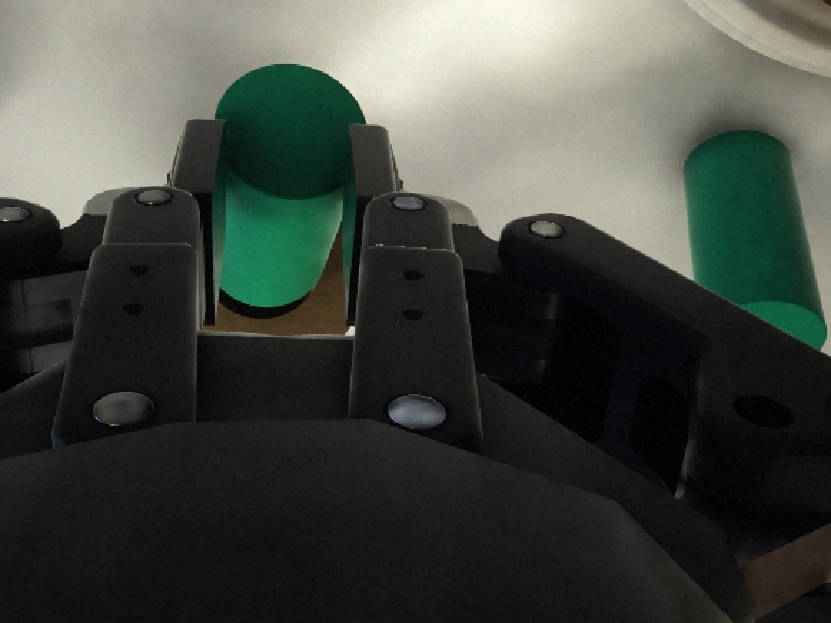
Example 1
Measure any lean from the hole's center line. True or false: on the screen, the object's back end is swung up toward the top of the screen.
True

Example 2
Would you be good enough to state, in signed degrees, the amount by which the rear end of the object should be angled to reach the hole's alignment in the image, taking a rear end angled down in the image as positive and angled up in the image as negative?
+12°
